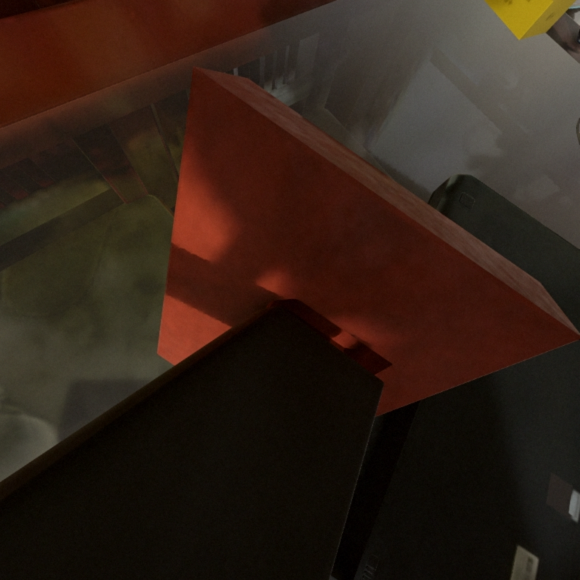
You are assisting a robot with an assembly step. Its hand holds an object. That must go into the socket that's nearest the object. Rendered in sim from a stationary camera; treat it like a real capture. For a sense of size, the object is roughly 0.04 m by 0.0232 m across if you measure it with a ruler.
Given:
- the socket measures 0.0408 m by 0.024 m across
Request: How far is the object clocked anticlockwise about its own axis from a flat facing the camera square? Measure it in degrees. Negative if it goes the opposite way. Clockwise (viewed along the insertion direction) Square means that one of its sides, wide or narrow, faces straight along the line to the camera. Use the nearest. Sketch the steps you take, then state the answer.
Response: Across its leading end, its midline runs from (252, 320) to (361, 405)
Square to the camera, that would run from (253, 316) to (358, 408)
So it's rolled about 5° anticlockwise
=> 5
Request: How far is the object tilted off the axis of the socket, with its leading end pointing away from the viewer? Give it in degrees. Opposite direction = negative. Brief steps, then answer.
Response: If it were straight, the object would be seen about 55° from end-on
It's seen about 46° from end-on
Its rear end leans 55 - 46 = 9° toward the viewer, so its leading end points away from the viewer
=> 9
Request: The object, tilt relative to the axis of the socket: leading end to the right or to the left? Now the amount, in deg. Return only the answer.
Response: right, 11°
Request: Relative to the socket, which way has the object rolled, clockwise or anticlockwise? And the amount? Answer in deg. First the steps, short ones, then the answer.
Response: Across its leading end, its midline runs from (252, 320) to (361, 405)
Matched to the socket, that would run from (255, 313) to (354, 410)
So it's rolled about 10° anticlockwise
=> anticlockwise, 10°
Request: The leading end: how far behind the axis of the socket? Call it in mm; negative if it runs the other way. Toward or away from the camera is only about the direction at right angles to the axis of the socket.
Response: -2.1
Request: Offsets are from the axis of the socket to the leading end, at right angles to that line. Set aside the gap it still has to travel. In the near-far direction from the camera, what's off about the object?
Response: It's too near the camera.
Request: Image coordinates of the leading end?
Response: (302, 359)
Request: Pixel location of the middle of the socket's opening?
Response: (316, 344)
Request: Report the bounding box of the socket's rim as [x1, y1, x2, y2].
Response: [259, 298, 391, 385]
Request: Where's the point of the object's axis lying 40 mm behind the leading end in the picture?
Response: (190, 500)
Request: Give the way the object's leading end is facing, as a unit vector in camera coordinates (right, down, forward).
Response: [0.50, -0.34, 0.80]
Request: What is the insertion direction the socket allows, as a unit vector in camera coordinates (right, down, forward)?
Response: [0.37, -0.55, 0.75]
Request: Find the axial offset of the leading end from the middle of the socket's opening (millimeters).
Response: 9.2 mm
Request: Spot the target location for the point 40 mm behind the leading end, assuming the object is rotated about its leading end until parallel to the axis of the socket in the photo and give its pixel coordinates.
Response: (225, 540)
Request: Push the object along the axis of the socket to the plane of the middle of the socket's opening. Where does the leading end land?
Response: (312, 337)
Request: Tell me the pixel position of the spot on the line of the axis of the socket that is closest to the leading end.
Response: (307, 366)
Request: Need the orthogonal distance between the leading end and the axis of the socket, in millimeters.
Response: 2.9 mm
